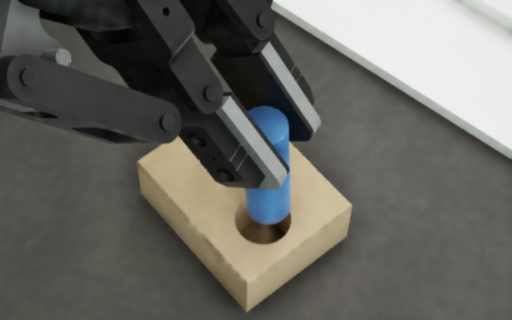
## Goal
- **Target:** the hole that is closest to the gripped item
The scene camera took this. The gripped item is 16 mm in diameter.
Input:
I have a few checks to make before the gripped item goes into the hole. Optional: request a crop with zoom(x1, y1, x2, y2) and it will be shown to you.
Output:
zoom(140, 100, 350, 310)
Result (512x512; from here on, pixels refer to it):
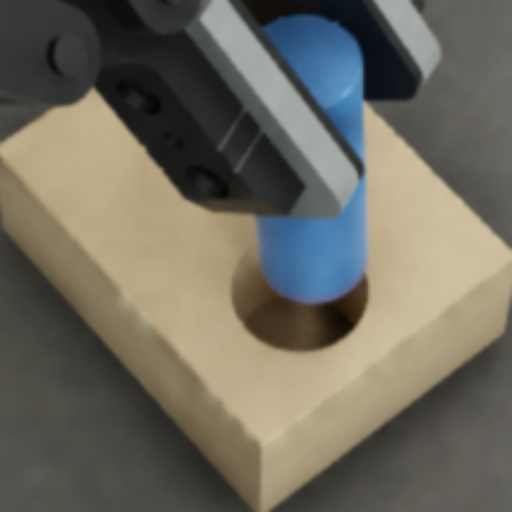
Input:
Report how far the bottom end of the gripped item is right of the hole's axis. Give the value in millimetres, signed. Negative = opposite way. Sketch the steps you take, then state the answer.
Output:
Bottom at (313, 258), hole at (299, 290)
Gap along the axis ≈ 2.7 mm
Pushed straight in, it lands at (313, 267)
Its miss has a component of 12.5 px right
Scale that way ≈ 6.85 px/mm
Offset = 12.5 / 6.85 = 1.8 mm
Answer: 1.8
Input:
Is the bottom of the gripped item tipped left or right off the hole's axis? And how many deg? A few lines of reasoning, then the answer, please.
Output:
Bottom at (313, 258)
30 mm back along its center line: (306, 144)
If it were straight, that would be at (318, 152)
The difference has a component of 13.0 px left
At about 7.33 px/mm, that's 13.0 / 7.33 = 1.8 mm
Its top leans asin(1.8 / 30) = 3° that way, so its bottom points right
Answer: 3° right
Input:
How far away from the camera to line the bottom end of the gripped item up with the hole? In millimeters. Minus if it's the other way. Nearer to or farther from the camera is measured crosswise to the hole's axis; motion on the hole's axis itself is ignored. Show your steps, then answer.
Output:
Bottom at (313, 258), hole at (299, 290)
Gap along the axis ≈ 2.7 mm
Pushed straight in, it lands at (313, 267)
Its miss has a component of 23.3 px away from the camera
Scale that way ≈ 6.03 px/mm
Offset = 23.3 / 6.03 = 3.9 mm
Answer: -3.9
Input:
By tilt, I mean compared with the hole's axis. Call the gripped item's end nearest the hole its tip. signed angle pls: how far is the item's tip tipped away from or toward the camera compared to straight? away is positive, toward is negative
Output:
-2°
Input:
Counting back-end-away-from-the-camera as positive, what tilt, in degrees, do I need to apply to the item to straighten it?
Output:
-2 degrees
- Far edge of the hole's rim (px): (302, 229)
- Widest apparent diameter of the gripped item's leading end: 110 px
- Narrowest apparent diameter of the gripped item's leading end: 94 px
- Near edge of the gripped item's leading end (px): (311, 306)
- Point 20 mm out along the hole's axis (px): (302, 222)
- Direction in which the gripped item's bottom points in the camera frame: [0.04, 0.55, 0.83]
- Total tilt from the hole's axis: 4°
